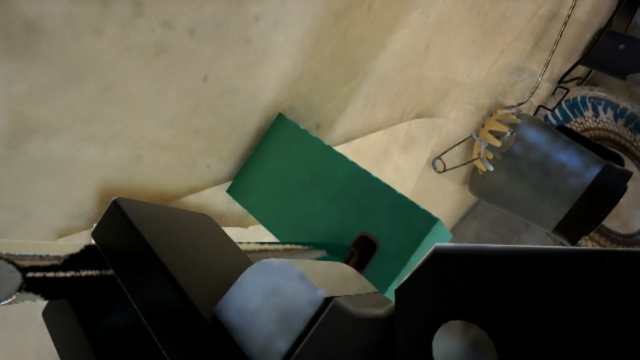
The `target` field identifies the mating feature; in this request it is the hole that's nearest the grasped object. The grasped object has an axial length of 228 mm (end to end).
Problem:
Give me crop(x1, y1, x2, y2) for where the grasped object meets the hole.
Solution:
crop(270, 200, 380, 310)
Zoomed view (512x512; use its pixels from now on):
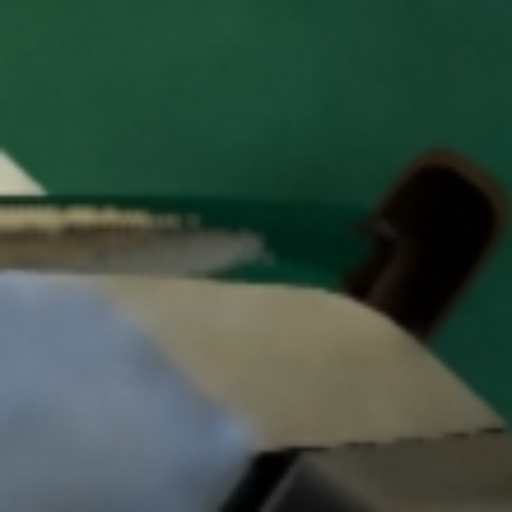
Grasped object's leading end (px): [348, 283]
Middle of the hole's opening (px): [406, 268]
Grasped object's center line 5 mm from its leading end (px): [326, 284]
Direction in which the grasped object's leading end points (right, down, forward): [0.43, 0.18, 0.88]
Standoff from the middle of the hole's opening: 4.9 mm
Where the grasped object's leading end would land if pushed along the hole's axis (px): [367, 287]
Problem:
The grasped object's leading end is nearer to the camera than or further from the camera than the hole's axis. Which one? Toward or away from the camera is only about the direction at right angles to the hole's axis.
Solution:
Further
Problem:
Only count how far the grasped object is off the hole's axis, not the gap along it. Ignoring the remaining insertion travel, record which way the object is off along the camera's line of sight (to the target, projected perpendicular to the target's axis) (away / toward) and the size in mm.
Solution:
Away, 3.3 mm
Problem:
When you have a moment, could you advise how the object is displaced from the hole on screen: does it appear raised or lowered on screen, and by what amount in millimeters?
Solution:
Lowered, 2.3 mm
